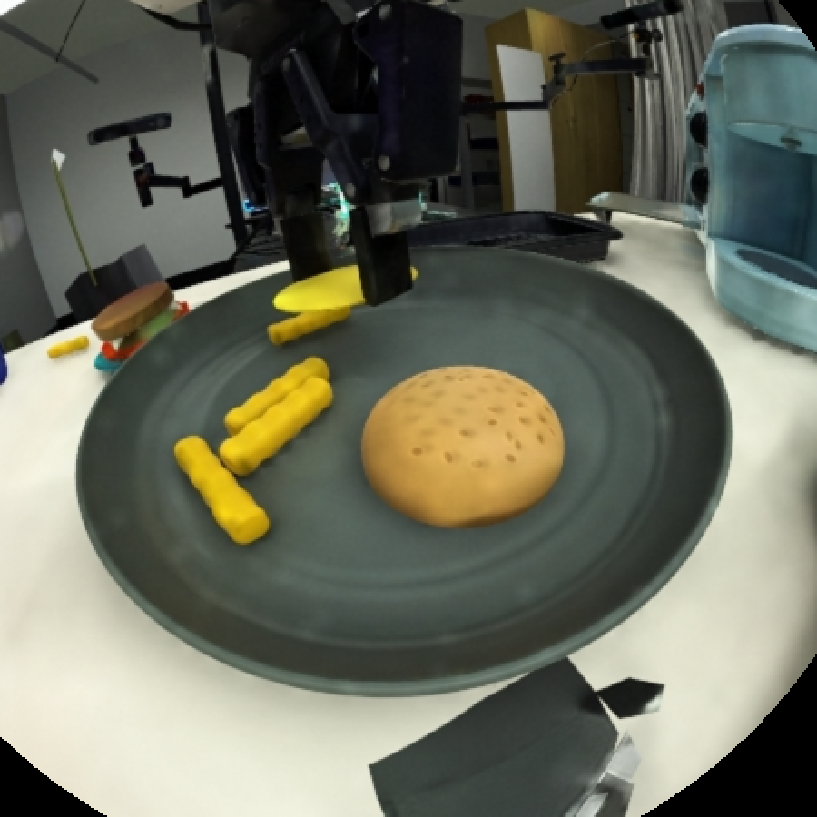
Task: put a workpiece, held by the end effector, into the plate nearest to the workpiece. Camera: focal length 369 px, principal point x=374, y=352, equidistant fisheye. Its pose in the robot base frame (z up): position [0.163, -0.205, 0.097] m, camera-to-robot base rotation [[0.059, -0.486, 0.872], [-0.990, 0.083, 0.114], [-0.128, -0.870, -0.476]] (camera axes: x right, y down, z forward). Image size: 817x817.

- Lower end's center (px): x=348, y=286
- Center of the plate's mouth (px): x=388, y=320
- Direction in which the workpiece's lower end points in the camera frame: [0.12, 0.88, 0.45]
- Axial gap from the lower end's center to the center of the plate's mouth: 0.008 m
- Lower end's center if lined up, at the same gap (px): x=385, y=302
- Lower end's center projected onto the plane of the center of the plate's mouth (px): x=351, y=302
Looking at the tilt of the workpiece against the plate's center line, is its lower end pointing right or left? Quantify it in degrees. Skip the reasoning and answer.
Left, 1°
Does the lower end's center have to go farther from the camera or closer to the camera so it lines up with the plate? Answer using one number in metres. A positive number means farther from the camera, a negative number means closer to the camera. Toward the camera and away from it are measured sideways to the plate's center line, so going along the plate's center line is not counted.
-0.027
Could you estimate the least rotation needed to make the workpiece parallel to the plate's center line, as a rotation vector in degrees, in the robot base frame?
[0, -1, 0]
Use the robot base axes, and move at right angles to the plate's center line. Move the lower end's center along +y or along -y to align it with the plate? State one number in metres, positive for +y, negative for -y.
-0.018
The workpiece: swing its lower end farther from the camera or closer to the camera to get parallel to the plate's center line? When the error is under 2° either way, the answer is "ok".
ok
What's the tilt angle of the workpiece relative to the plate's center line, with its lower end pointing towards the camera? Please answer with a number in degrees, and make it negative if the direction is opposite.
1
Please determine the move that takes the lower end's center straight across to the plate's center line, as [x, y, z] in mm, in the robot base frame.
[-24.9, -17.7, 0.0]
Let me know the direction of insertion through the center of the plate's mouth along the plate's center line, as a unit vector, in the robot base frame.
[0.00, 0.00, -1.00]
